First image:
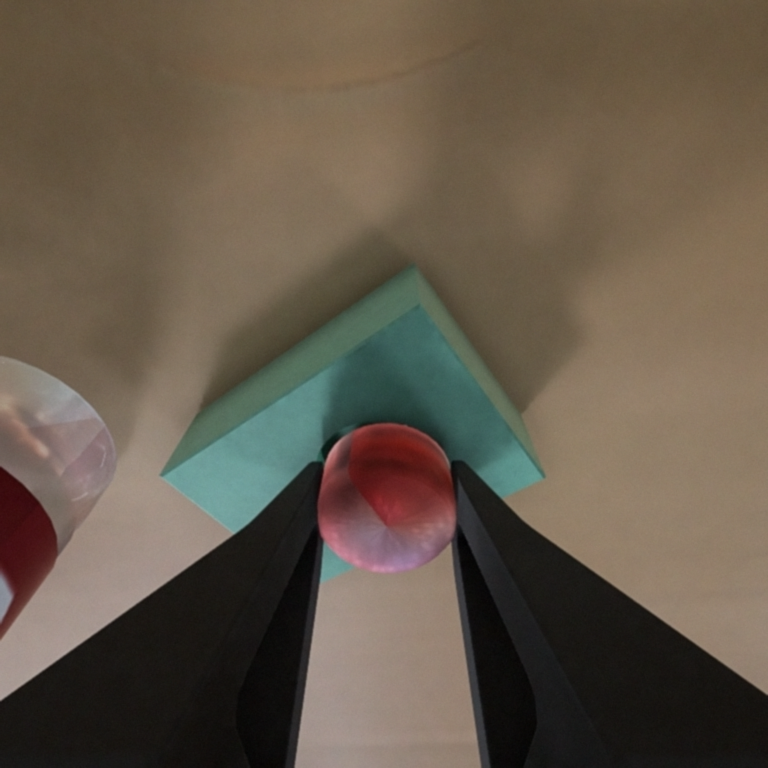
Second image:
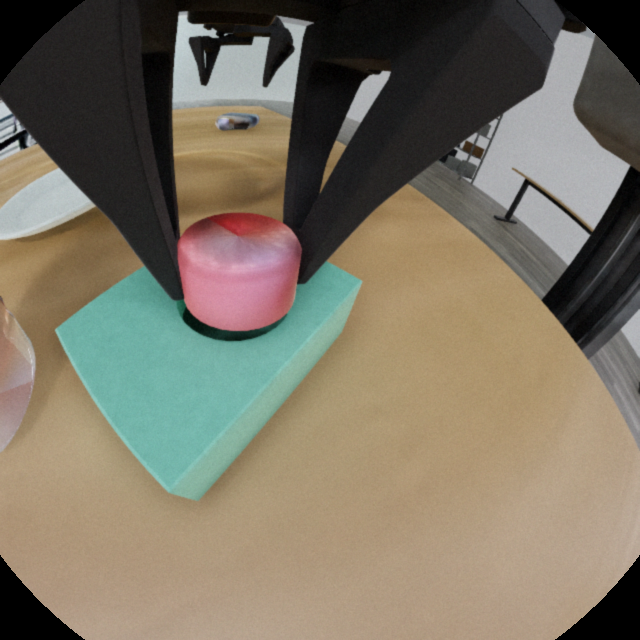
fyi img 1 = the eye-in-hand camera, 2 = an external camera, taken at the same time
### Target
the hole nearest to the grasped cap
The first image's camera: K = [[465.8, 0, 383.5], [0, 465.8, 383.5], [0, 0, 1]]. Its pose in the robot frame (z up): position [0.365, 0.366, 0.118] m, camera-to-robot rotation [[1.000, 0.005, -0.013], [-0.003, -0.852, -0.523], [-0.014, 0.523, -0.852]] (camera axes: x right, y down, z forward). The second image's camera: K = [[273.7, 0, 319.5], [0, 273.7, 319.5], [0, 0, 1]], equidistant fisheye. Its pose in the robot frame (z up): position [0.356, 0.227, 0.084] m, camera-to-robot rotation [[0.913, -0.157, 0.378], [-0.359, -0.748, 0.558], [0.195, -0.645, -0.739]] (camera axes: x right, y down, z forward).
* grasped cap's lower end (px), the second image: (239, 288)
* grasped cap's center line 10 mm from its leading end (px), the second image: (238, 259)
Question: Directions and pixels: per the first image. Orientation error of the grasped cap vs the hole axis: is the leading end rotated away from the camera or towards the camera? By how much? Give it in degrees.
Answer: 3.8 degrees away
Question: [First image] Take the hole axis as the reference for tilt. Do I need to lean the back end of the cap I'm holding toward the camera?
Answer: No.
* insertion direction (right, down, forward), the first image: [0.01, -0.52, 0.85]
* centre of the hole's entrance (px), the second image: (233, 293)
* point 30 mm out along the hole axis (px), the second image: (233, 195)
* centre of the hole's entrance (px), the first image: (381, 474)
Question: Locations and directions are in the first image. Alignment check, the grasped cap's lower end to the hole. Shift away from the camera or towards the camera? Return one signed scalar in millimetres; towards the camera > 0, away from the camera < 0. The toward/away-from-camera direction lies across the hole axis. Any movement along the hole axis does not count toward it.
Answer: 0
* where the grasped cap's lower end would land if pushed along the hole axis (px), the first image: (387, 473)
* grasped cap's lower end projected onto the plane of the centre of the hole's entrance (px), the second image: (239, 291)
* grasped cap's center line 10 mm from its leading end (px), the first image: (387, 504)
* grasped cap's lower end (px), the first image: (387, 477)
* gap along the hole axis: 1 mm
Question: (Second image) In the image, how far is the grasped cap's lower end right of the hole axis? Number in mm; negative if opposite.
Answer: 2
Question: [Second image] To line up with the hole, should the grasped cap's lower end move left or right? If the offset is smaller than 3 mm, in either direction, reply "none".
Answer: none
